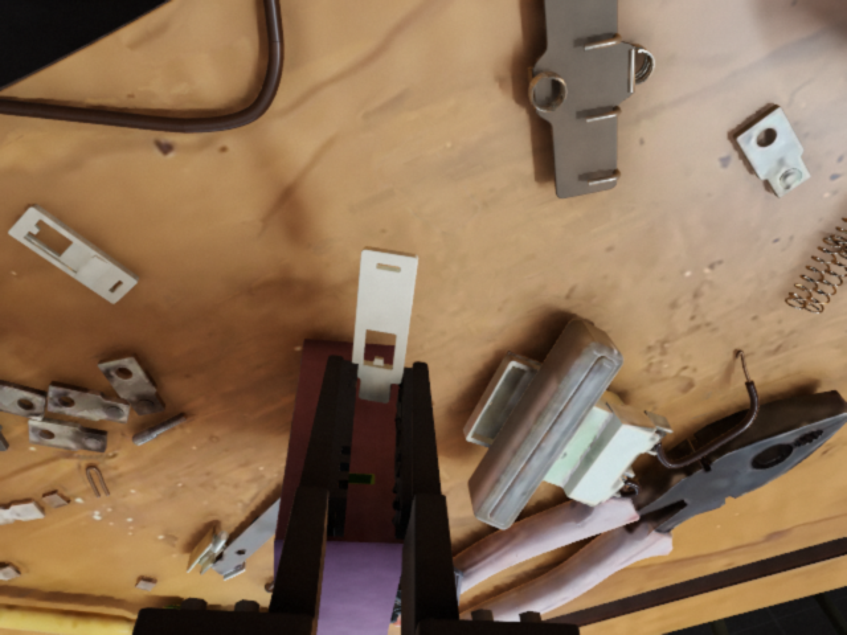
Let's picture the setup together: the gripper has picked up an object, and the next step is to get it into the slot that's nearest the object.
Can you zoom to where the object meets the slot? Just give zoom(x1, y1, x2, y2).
zoom(180, 190, 530, 540)
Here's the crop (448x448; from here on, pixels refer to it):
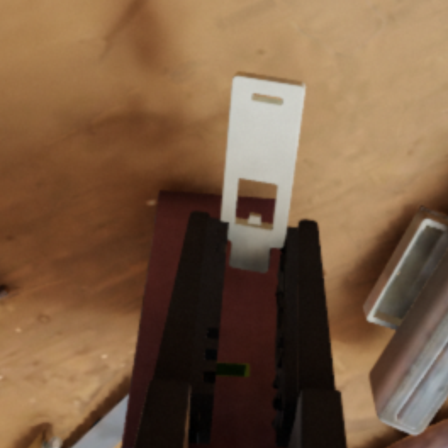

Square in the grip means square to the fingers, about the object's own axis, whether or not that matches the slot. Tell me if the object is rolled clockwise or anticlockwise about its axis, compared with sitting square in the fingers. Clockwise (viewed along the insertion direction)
clockwise

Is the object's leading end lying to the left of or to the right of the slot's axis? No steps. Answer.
right

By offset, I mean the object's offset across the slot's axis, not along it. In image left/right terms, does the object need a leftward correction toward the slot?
Yes

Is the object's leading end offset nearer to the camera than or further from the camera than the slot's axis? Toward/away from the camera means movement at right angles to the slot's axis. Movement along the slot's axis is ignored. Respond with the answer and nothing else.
further

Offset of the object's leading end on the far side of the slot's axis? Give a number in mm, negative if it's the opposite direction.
+6.9

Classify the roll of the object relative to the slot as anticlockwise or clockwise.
clockwise

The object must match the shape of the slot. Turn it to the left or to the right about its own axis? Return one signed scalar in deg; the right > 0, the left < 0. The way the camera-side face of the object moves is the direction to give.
+11

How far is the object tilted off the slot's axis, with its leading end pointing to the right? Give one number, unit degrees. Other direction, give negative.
+1

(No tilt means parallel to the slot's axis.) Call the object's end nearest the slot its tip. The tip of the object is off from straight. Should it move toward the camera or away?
away

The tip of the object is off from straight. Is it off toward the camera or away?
toward

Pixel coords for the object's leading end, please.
[249, 267]

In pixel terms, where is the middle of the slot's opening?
[214, 368]

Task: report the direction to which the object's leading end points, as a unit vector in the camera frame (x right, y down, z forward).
[-0.13, 0.87, 0.47]

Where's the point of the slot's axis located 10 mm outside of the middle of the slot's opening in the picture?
[218, 335]

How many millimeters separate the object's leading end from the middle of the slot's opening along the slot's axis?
22.6 mm

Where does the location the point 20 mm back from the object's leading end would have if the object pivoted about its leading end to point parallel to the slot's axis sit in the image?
[260, 185]

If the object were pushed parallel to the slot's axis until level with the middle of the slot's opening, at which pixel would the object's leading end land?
[238, 344]

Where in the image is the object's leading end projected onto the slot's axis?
[223, 290]
